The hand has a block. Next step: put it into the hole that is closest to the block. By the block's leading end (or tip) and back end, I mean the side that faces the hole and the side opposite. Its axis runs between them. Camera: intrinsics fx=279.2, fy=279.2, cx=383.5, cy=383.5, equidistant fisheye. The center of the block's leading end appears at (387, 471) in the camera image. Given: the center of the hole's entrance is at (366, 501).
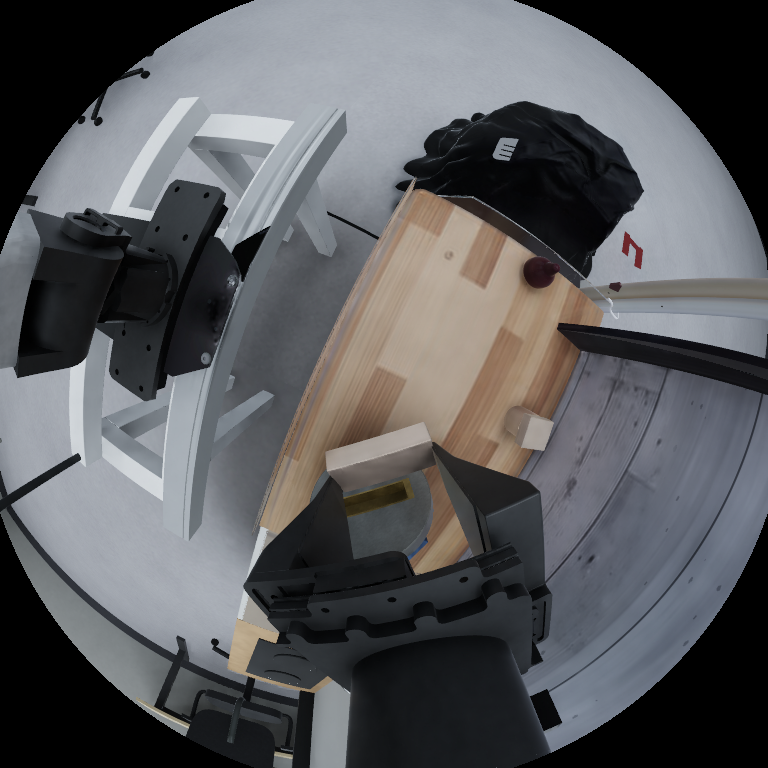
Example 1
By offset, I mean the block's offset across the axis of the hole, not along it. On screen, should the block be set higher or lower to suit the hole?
lower

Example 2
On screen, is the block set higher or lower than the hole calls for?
higher
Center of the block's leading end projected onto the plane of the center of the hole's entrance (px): (398, 491)
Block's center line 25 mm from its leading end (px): (377, 449)
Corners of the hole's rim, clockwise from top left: (328, 502), (402, 480), (408, 498), (330, 520)
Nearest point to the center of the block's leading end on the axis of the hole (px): (350, 482)

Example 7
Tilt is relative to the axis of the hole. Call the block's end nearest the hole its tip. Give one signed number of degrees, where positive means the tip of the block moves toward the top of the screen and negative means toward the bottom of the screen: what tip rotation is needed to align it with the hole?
3
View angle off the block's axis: 31°
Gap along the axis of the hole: 37.4 mm
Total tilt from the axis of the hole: 3°
